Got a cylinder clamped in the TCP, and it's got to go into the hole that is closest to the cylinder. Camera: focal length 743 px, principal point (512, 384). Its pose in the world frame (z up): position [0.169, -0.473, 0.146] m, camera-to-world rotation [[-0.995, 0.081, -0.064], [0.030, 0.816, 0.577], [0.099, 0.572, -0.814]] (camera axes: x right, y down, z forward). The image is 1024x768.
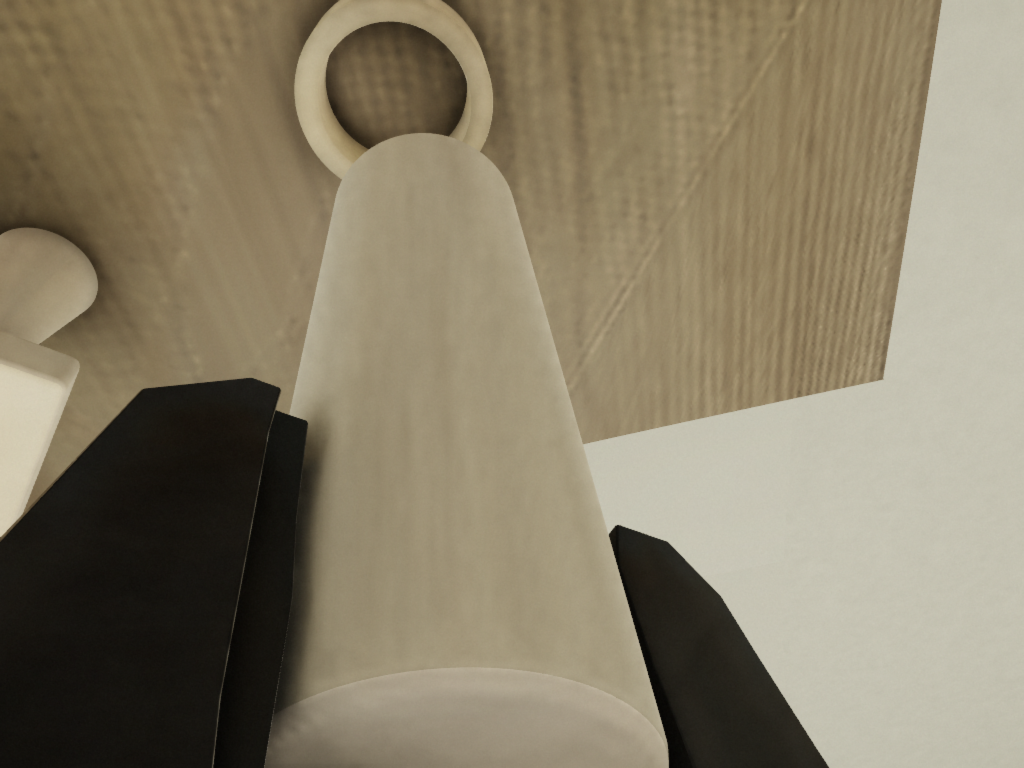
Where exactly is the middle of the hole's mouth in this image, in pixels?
(395, 105)

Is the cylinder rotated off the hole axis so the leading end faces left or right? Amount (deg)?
0°

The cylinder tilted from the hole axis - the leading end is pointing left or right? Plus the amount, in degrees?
0°

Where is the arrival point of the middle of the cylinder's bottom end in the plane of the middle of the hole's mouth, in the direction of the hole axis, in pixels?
(425, 134)

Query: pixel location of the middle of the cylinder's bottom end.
(426, 223)

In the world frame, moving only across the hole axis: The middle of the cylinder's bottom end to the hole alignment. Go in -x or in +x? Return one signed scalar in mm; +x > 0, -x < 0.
6

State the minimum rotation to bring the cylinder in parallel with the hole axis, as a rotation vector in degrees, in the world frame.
[1, -1, 0]

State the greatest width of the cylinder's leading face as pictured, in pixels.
183 px

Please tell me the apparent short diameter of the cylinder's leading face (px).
169 px

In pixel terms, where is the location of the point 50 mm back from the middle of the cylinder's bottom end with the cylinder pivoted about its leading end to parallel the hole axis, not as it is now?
(428, 407)

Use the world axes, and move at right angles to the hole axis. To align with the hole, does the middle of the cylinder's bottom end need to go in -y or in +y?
-y

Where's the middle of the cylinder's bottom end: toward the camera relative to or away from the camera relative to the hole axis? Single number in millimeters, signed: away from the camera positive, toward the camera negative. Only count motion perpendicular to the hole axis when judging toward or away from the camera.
5

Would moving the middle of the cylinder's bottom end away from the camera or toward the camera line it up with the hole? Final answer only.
toward

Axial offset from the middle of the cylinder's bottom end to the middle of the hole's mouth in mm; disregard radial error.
Unclear when looking along the axis: about 34 to 52 mm. A look from the side would help.

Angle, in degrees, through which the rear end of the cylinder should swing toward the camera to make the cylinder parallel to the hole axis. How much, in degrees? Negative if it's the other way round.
1

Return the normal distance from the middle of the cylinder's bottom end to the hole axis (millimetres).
9 mm
